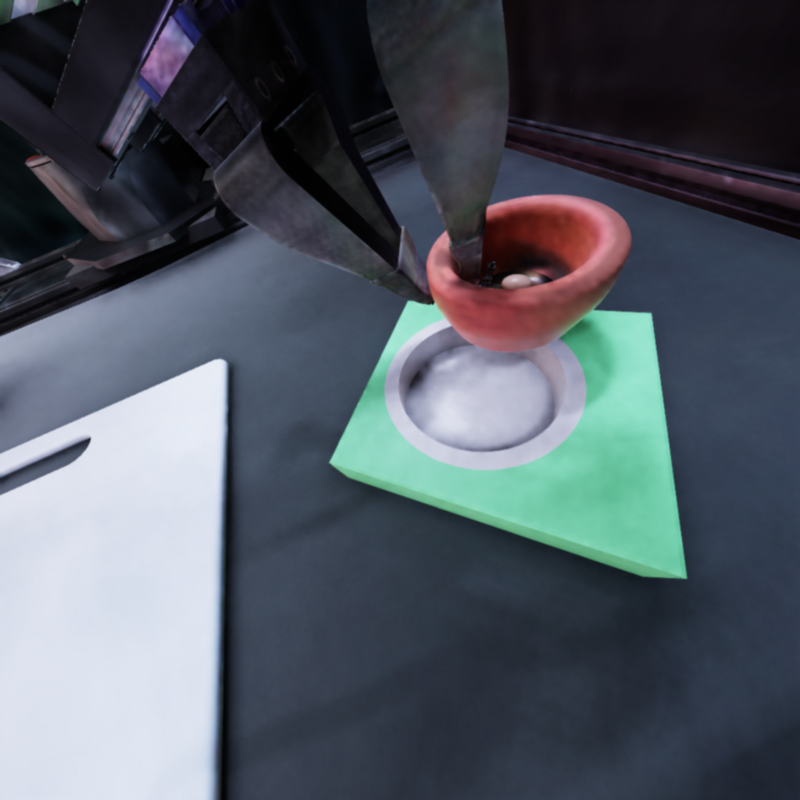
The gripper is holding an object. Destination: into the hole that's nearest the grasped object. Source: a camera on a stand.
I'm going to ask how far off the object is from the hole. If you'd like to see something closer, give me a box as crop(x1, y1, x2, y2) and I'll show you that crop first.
crop(290, 160, 700, 570)
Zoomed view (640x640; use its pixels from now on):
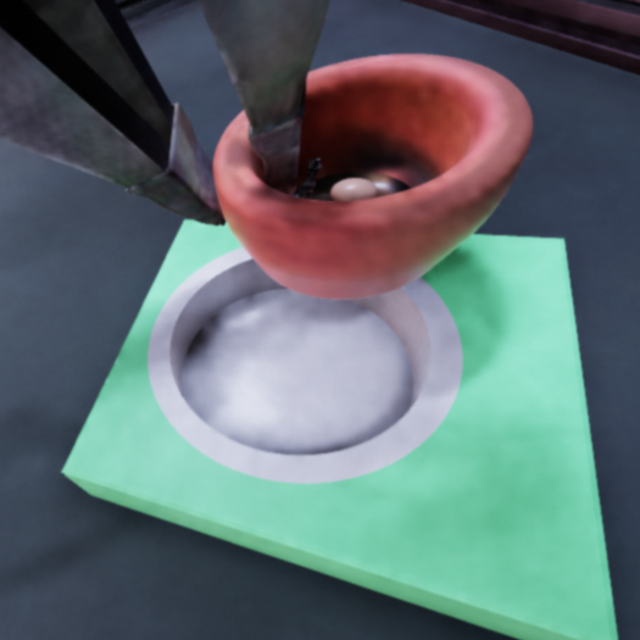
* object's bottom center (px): (343, 233)
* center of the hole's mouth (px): (290, 337)
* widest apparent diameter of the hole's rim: 262 px
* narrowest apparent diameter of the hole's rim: 203 px
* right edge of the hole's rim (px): (431, 348)
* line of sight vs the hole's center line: 37 degrees
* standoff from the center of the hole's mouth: 10.0 mm
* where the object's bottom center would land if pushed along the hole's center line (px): (339, 258)
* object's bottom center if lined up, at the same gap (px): (291, 315)
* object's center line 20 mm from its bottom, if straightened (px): (354, 171)

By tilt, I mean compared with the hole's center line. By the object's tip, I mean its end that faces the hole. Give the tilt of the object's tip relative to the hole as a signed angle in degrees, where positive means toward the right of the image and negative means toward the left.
+3°

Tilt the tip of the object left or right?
Left

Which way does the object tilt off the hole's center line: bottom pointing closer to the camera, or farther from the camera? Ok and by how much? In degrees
1 degree farther

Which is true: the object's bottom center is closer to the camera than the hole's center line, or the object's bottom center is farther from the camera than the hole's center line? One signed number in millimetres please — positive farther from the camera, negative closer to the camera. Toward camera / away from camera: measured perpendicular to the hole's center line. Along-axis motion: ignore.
32.9
